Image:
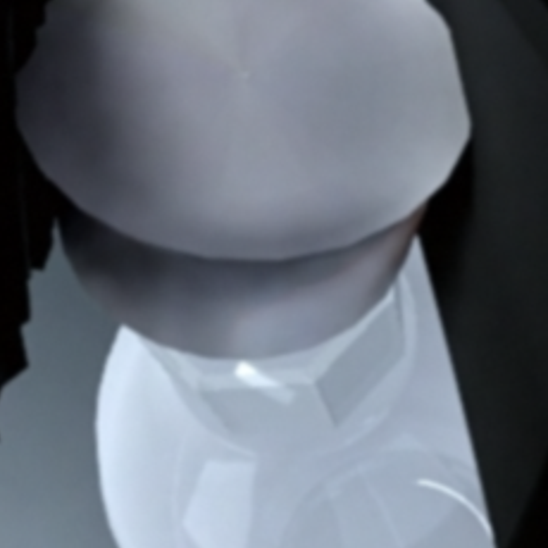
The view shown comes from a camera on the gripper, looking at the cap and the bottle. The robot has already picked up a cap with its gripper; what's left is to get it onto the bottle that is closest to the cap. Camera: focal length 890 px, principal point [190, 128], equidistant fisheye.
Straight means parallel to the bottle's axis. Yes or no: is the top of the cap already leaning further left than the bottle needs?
no
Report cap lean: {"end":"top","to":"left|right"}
{"end":"top","to":"right"}
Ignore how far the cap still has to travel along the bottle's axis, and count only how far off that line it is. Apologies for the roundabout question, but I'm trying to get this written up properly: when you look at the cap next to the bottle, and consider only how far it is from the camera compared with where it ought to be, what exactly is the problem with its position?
It's too far from the camera
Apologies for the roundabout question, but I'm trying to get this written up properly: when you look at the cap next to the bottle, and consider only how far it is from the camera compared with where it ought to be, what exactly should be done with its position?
Move it closer to the camera
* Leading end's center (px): [236, 201]
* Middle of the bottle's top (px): [256, 260]
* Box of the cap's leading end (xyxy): [57, 75, 413, 360]
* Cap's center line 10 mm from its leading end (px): [240, 124]
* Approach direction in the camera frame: [0.28, 0.59, 0.76]
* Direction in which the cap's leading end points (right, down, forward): [0.00, 0.67, 0.74]
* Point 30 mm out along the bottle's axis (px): [153, 41]
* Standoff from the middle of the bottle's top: 6 mm
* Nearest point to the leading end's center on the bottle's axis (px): [241, 229]
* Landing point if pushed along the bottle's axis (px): [250, 233]
